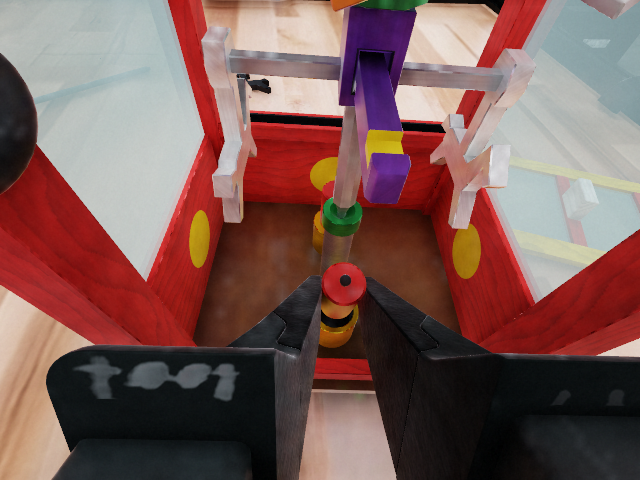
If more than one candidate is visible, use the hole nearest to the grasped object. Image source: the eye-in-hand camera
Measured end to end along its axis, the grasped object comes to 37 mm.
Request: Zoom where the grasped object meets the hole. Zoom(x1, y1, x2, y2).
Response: zoom(250, 200, 410, 360)
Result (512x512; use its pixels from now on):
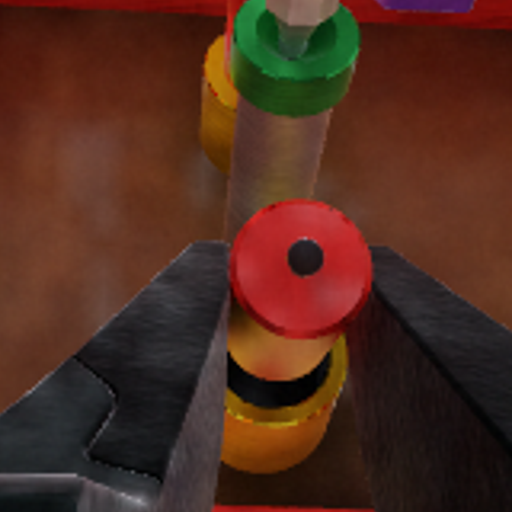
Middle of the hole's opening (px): (271, 350)
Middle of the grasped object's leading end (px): (276, 325)
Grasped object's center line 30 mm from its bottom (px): (299, 270)
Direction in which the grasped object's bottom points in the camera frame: [-0.03, 0.37, 0.93]
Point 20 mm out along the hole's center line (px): (287, 276)
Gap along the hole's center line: 4.3 mm
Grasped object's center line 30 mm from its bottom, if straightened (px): (305, 197)
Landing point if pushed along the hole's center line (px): (273, 340)
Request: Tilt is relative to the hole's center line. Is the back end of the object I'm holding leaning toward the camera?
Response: Yes.
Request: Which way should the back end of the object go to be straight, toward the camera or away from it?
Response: Away from the camera, by 15.4°.
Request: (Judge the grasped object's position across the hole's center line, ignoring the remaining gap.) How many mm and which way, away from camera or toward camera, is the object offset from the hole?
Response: 1.5 mm away from the camera.
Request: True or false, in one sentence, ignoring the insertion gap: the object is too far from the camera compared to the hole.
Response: True, it is too far from the camera.
